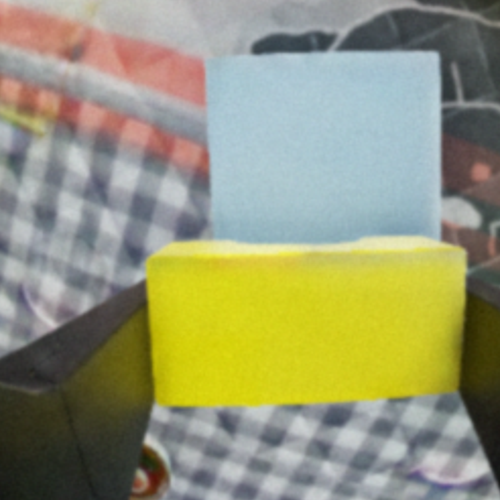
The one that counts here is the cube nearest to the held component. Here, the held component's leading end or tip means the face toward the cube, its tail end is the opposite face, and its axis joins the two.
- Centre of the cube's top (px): (326, 173)
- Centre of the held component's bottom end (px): (299, 300)
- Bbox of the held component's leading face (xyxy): [169, 235, 422, 362]
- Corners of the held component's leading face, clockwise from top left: (169, 241), (422, 235), (419, 352), (175, 362)
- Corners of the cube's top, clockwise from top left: (203, 57), (441, 50), (439, 288), (215, 290)
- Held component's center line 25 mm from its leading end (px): (311, 329)
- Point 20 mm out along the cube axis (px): (327, 183)
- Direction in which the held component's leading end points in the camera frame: [-0.02, -0.08, 1.00]
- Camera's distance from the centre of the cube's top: 12.7 cm
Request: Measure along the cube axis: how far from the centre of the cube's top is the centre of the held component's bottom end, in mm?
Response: Hard to tell when looking along the axis: about 7 to 21 mm. A look from the side would settle it.
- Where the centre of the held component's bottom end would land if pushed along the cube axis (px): (301, 280)
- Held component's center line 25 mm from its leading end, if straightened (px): (293, 347)
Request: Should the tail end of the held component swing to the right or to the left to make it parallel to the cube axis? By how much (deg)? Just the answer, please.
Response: Left, 7°
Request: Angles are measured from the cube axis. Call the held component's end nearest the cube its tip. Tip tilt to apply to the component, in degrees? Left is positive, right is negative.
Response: -7°
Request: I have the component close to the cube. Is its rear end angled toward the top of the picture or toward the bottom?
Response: Top
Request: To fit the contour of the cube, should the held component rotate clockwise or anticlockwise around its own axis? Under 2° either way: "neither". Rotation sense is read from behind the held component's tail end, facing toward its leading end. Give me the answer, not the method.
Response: neither
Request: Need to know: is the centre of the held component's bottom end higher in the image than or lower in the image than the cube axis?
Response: Lower
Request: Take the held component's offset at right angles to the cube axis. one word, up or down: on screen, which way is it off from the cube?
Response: down
